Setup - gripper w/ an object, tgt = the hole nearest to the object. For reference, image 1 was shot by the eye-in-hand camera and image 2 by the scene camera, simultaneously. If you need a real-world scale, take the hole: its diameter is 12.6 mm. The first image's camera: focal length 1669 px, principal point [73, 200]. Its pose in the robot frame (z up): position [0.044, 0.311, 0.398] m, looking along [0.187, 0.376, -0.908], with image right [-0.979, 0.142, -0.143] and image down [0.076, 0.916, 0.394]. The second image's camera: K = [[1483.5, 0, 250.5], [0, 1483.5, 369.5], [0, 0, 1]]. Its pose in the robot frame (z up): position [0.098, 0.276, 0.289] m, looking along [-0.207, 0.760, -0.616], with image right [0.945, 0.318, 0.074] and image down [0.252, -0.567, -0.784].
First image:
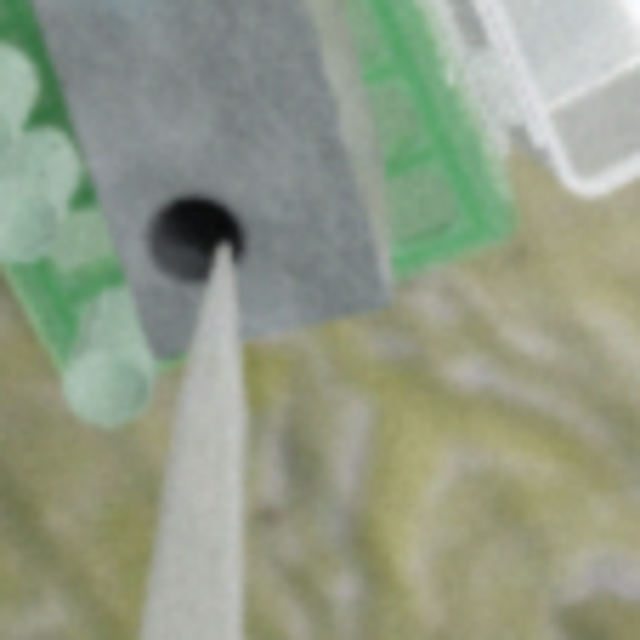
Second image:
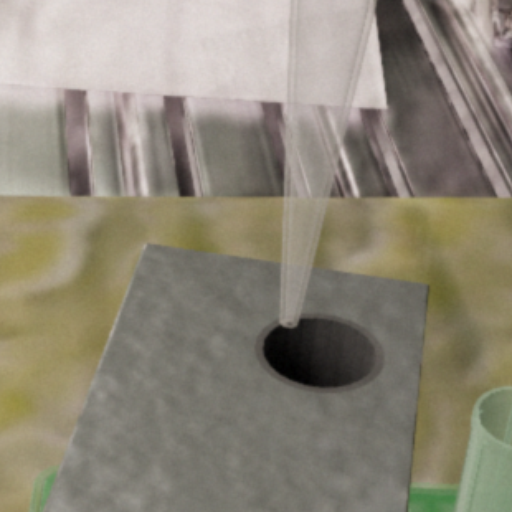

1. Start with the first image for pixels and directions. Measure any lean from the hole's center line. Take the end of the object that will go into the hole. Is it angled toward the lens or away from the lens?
Toward the lens
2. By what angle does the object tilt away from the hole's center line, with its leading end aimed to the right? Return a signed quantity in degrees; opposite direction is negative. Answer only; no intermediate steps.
-2
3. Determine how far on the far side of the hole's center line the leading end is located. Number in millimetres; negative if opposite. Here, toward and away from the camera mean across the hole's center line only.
-1
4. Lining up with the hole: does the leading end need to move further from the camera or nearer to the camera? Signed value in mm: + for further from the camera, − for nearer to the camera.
1
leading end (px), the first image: [224, 249]
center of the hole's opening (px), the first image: [196, 240]
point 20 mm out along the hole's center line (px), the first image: [184, 306]
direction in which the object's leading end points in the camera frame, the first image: [0.12, -0.50, 0.86]
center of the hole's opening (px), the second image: [319, 351]
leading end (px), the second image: [288, 323]
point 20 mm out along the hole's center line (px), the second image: [339, 198]
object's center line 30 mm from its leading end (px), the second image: [324, 66]
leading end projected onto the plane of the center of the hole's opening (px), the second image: [286, 340]
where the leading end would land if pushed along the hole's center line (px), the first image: [225, 241]
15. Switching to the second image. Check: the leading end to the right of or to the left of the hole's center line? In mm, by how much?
left, 4 mm
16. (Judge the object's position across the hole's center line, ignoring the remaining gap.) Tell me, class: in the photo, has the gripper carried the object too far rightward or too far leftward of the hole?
It has carried it too far leftward.
